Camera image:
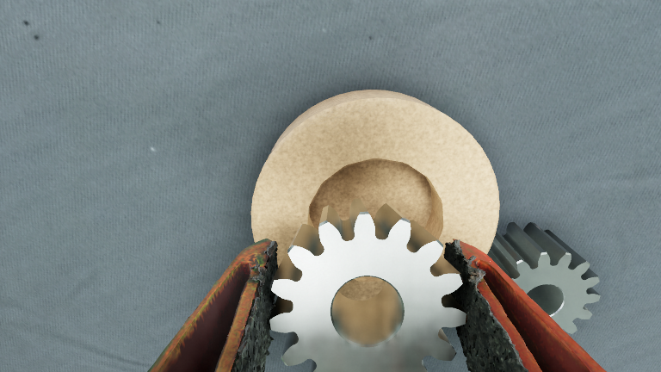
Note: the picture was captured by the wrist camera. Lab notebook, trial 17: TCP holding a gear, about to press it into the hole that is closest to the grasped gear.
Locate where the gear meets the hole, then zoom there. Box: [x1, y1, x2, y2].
[200, 72, 500, 372]
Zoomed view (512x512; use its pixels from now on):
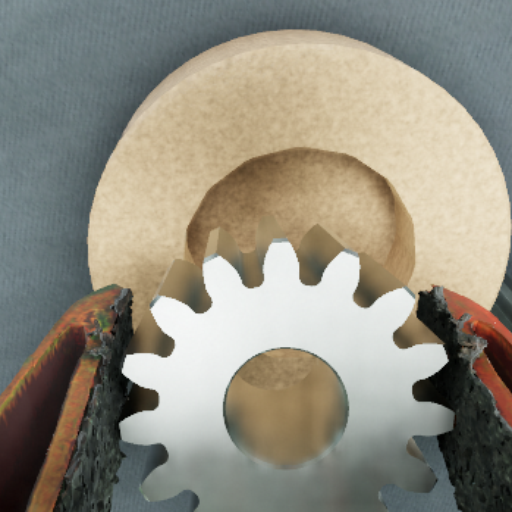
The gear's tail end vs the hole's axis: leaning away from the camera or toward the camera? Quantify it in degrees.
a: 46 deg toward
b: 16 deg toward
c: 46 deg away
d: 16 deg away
b
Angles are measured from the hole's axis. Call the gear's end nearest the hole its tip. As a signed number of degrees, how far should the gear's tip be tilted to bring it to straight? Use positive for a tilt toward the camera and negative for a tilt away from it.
+16°
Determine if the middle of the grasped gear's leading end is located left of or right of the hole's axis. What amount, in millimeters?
Left, 8 mm
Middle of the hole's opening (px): (299, 259)
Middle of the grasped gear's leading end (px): (272, 344)
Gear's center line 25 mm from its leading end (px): (285, 408)
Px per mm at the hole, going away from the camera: 4.4
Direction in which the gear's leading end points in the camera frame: [0.01, -0.08, 1.00]
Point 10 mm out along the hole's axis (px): (305, 283)
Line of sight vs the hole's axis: 27 deg
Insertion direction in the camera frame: [-0.01, -0.35, 0.94]
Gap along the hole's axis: 28 mm
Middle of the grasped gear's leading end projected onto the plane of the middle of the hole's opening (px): (261, 267)
